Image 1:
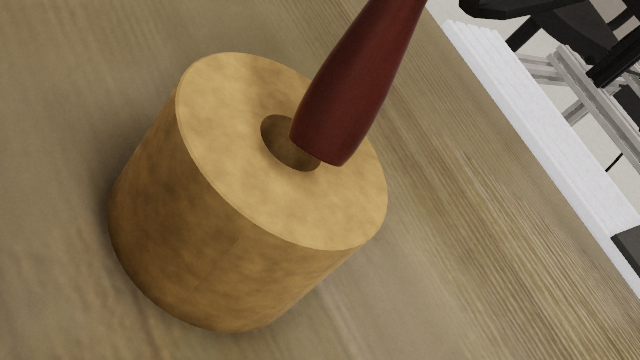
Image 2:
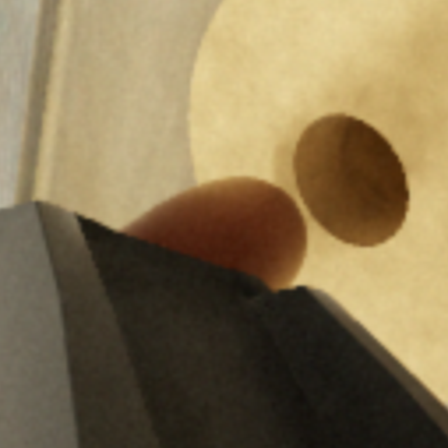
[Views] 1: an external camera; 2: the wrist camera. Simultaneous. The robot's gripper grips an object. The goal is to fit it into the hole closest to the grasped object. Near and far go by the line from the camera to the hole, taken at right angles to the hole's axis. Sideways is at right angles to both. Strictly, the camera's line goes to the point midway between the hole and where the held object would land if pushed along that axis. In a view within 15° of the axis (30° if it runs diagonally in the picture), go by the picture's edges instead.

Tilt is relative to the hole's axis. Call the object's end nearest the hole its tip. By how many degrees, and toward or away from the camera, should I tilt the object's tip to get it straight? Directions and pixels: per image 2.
27 degrees, toward the camera.
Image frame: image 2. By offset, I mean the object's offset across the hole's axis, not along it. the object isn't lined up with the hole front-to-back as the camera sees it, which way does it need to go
forward, toward the camera
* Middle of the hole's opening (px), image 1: (291, 142)
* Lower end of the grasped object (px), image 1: (314, 151)
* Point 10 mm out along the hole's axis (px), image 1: (311, 119)
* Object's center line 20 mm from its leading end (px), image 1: (352, 83)
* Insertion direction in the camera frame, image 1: [-0.56, 0.58, 0.59]
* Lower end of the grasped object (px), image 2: (255, 233)
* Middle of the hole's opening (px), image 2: (347, 181)
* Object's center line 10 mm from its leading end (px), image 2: (231, 246)
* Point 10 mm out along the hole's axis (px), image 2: (304, 203)
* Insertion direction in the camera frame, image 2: [0.70, -0.25, 0.67]
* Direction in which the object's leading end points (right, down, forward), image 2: [0.37, -0.04, 0.93]
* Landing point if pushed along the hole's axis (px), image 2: (298, 210)
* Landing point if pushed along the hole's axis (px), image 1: (293, 174)
